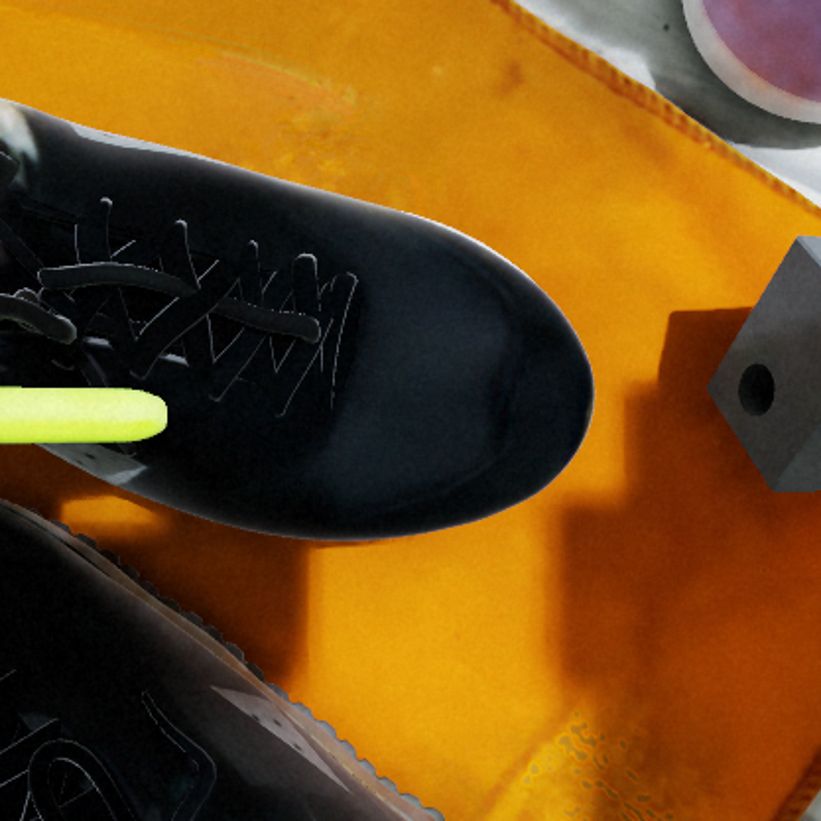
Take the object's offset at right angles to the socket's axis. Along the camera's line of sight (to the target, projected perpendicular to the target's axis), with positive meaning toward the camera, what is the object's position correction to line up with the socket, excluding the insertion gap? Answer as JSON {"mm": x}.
{"mm": -3.3}

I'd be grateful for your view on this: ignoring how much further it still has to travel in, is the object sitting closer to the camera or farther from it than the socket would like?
closer

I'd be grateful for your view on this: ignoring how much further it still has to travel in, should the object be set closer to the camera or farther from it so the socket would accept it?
farther

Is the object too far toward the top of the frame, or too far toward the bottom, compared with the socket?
Too far toward the bottom

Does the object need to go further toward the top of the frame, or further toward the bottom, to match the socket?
Further toward the top

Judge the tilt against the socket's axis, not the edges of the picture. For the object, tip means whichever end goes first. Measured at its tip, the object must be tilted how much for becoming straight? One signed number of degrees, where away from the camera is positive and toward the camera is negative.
-17°

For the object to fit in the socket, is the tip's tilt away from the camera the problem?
Yes

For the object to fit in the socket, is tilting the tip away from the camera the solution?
No
